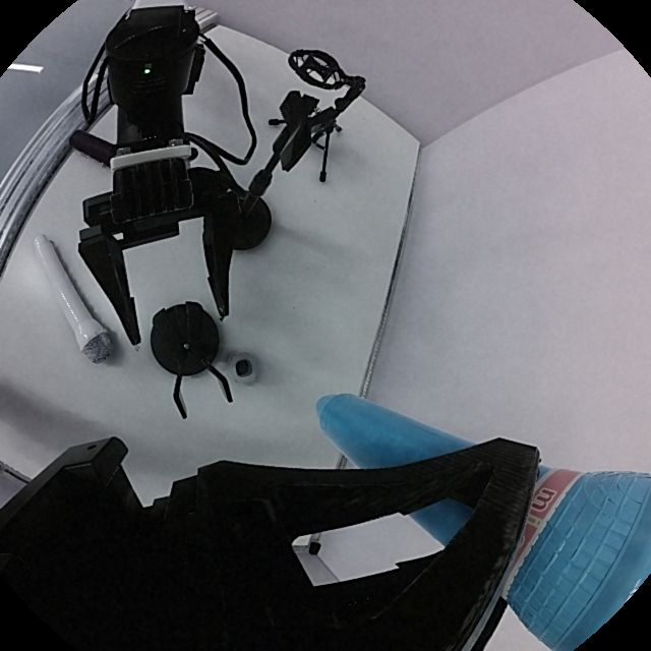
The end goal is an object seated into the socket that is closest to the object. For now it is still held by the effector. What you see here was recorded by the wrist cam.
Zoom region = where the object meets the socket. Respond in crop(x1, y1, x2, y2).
crop(160, 260, 440, 540)
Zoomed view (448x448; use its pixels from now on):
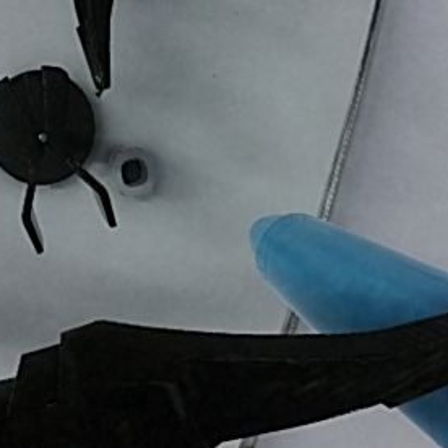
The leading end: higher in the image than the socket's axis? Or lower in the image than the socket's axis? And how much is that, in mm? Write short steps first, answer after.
Leading end at (265, 232), socket at (134, 172)
Gap along the axis ≈ 239.2 mm
Pushed straight in, it lands at (145, 180)
Its miss has a component of 7.9 px toward the bottom of the picture
Scale that way ≈ 1.05 px/mm
Offset = 7.9 / 1.05 = 7.5 mm
=> 7.5 mm lower
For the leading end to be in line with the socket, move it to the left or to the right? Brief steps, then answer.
Leading end at (265, 232), socket at (134, 172)
Gap along the axis ≈ 239.2 mm
Pushed straight in, it lands at (145, 180)
Its miss has a component of 10.6 px to the right
Scale that way ≈ 1.02 px/mm
Offset = 10.6 / 1.02 = 10.4 mm
=> left
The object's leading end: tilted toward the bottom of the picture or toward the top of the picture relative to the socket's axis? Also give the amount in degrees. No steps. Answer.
1° up
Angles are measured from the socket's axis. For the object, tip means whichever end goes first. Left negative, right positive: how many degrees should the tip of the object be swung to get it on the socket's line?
-10°
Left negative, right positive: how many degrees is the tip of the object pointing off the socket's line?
10°
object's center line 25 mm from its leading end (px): (284, 245)
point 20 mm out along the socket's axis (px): (139, 174)
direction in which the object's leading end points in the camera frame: [-0.32, 0.04, 0.95]
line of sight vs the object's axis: 23°
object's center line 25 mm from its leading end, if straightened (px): (293, 243)
